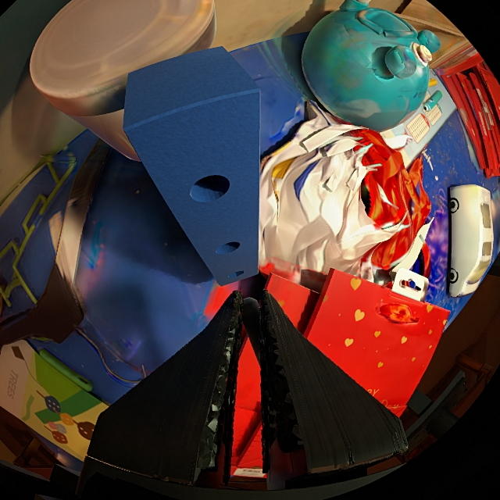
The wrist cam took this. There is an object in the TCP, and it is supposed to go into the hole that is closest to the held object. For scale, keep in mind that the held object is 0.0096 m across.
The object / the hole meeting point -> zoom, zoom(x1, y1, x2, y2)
zoom(150, 180, 310, 340)
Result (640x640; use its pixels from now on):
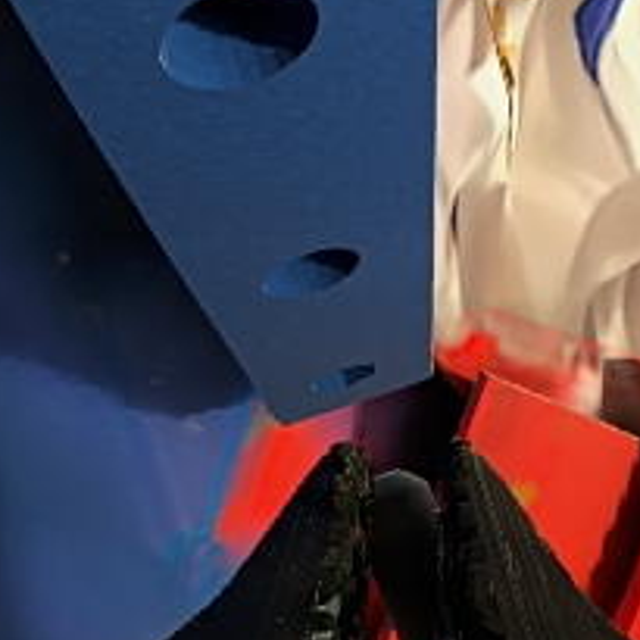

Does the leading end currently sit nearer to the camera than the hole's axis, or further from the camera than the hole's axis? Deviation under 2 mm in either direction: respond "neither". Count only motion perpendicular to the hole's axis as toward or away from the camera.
Nearer

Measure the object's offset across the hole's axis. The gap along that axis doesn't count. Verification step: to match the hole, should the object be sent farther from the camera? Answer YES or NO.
YES

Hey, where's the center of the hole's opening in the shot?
(311, 273)

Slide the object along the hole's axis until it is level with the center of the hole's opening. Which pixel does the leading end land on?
(306, 261)

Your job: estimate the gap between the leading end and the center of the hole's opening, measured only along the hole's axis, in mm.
28.3 mm

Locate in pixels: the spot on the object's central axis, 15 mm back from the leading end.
(425, 596)

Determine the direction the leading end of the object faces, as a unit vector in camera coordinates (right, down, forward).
[-0.34, -0.94, 0.09]

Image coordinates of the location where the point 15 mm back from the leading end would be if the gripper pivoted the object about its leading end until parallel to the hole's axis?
(424, 600)

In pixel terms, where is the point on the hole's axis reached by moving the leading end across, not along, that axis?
(383, 482)

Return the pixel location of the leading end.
(380, 476)

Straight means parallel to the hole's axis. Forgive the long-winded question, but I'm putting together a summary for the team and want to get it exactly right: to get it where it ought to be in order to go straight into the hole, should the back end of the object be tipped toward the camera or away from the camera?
Toward

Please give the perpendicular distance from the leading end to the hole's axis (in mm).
4.3 mm
